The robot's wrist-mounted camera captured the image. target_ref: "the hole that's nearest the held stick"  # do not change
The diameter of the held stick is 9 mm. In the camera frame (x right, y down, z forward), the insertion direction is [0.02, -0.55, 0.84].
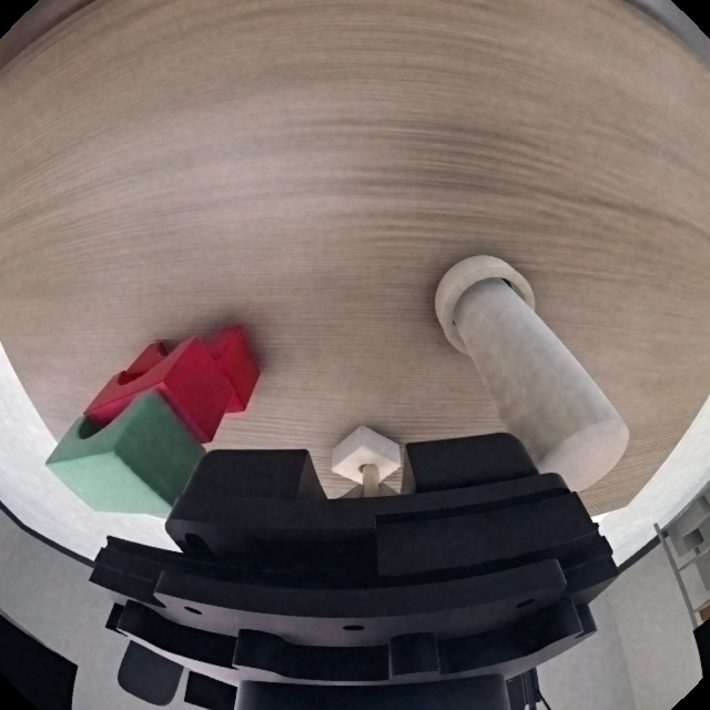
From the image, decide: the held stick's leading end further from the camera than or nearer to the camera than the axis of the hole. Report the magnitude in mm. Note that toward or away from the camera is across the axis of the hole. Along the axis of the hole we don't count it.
6 mm nearer
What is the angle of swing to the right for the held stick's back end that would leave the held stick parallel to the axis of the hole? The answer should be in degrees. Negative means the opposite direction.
0
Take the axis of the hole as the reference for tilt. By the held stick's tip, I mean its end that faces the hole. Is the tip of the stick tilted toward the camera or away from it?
away
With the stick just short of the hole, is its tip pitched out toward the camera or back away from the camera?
Back away from the camera
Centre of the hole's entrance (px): (366, 469)
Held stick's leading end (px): (371, 470)
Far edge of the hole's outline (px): (367, 474)
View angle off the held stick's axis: 26 degrees
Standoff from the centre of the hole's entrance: 5 mm
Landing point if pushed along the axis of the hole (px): (370, 463)
